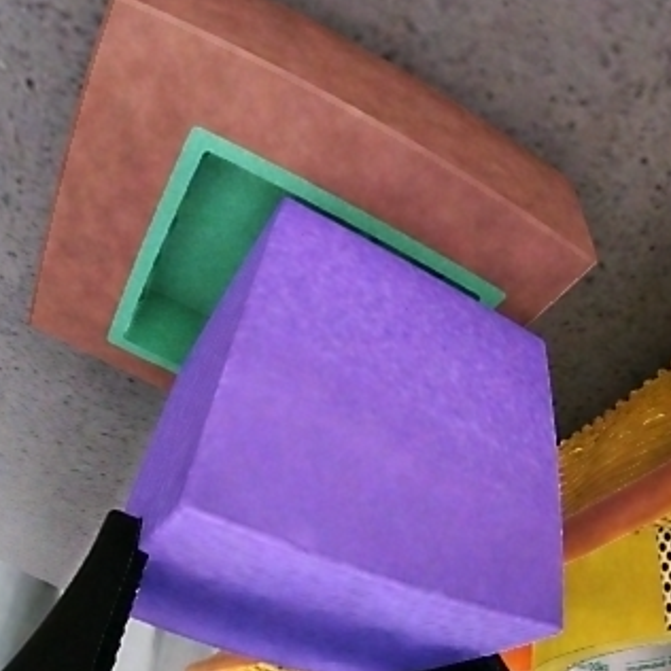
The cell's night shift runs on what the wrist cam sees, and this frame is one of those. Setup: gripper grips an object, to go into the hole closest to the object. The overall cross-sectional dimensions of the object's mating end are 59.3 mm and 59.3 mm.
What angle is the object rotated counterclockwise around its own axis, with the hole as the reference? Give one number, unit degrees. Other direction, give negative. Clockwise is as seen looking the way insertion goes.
0
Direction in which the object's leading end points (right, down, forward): [0.19, -0.71, 0.68]
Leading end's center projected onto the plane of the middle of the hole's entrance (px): (349, 344)
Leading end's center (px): (347, 356)
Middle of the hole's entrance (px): (282, 320)
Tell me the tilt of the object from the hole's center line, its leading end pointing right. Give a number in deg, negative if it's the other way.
0
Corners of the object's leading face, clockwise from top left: (284, 192), (545, 338), (386, 462), (178, 370)
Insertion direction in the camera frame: [0.20, -0.70, 0.68]
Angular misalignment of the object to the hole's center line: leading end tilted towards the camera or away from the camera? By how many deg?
Towards, 1 deg
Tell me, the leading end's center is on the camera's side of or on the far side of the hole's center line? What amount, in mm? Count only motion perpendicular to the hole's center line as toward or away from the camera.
Far side, 2.9 mm
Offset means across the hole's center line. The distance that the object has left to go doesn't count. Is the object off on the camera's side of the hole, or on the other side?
the other side
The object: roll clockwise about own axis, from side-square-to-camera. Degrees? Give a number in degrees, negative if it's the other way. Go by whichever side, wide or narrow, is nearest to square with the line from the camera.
24
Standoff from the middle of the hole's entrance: 3.6 mm
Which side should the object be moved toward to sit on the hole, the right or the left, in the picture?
left
